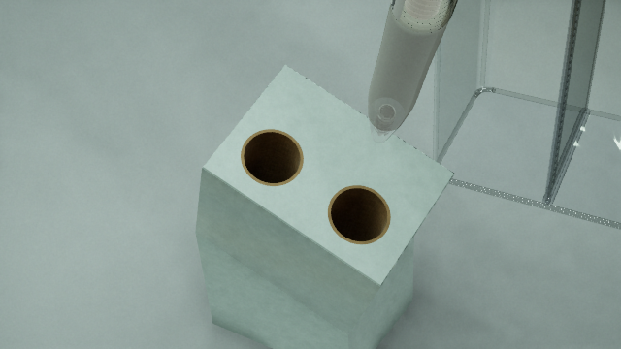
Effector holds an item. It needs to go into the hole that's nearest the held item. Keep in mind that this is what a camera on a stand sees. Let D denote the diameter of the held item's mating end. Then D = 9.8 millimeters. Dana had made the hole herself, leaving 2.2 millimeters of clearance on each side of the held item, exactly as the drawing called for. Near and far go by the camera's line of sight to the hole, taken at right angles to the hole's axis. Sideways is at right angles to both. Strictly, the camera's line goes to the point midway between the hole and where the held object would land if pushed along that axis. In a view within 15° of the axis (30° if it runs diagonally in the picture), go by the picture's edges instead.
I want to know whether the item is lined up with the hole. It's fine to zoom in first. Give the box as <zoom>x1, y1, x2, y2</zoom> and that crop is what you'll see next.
<zoom>220, 20, 460, 260</zoom>
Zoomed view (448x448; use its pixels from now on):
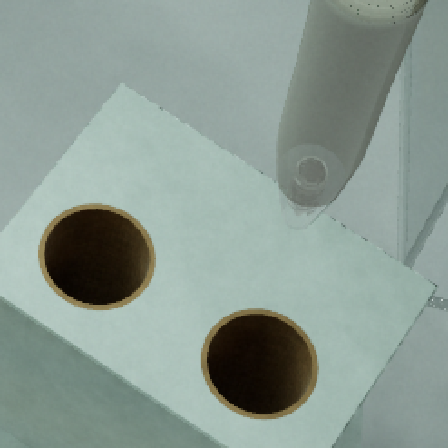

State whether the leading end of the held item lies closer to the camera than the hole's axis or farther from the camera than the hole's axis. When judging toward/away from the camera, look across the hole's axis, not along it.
Farther

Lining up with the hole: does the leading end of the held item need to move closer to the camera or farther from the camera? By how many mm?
6 mm closer

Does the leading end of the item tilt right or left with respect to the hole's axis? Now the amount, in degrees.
3° right

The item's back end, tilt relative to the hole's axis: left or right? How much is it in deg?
3° left

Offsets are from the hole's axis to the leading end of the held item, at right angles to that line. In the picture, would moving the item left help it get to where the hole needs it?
No

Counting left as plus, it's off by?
4 mm

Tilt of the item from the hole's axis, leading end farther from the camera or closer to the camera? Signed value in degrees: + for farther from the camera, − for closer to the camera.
5

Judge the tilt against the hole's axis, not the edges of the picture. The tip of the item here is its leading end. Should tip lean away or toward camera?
toward

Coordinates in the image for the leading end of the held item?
[297, 217]

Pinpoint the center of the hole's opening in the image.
[259, 363]

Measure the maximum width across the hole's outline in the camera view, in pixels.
108

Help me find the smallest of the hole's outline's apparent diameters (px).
97

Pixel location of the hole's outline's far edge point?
[280, 319]

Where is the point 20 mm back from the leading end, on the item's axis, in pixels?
[320, 146]

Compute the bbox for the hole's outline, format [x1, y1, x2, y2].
[207, 314, 312, 413]

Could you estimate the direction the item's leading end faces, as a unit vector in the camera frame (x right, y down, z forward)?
[-0.06, 0.35, 0.93]

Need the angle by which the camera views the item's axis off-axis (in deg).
24

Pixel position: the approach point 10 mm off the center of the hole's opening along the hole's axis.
[274, 333]

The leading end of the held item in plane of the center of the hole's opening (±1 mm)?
No

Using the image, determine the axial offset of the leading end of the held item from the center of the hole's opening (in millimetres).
29

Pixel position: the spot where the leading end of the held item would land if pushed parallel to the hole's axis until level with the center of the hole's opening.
[252, 314]
